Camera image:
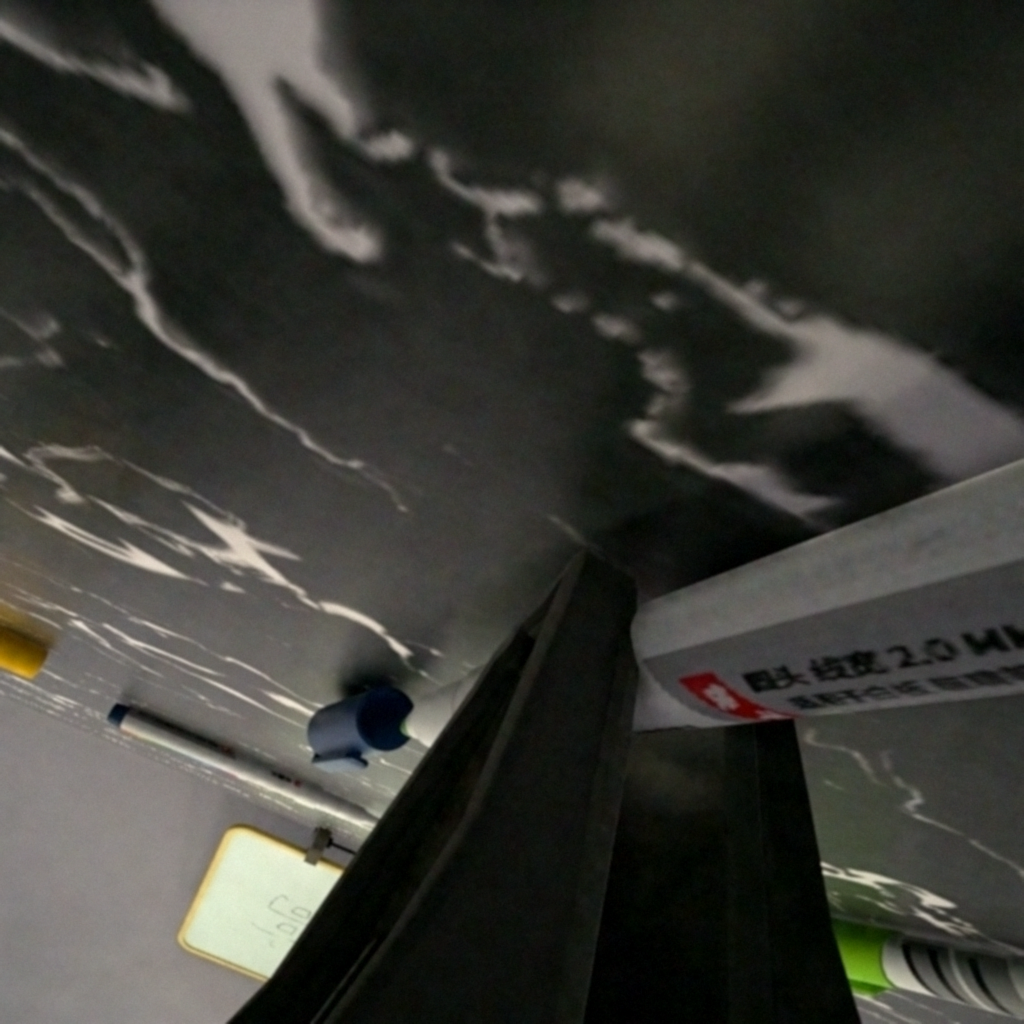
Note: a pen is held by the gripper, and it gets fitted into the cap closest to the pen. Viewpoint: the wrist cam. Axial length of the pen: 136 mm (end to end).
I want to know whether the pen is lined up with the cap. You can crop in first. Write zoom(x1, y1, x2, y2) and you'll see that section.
zoom(310, 650, 460, 800)
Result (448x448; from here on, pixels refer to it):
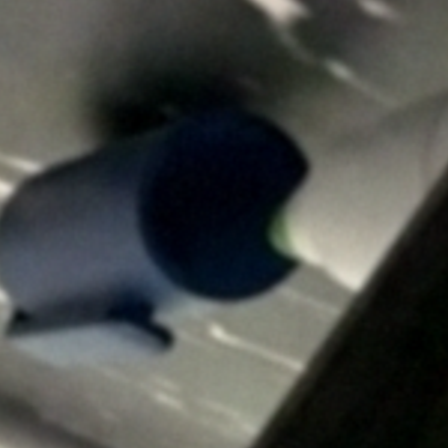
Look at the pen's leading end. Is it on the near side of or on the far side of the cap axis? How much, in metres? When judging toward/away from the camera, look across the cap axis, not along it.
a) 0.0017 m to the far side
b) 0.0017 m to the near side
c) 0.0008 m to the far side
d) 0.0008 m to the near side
b
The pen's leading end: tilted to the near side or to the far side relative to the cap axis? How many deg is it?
Far side, 0.6°
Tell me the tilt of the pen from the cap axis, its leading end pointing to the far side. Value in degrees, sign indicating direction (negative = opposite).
0.6
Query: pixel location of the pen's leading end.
(282, 232)
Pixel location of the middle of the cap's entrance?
(230, 205)
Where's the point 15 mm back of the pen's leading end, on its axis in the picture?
(372, 210)
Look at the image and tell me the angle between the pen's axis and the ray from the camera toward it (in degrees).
16.5°
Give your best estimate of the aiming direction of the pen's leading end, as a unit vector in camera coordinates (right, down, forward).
[-0.39, 0.29, 0.87]
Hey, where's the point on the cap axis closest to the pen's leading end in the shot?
(305, 185)
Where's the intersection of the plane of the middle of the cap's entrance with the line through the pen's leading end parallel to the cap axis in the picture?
(208, 248)
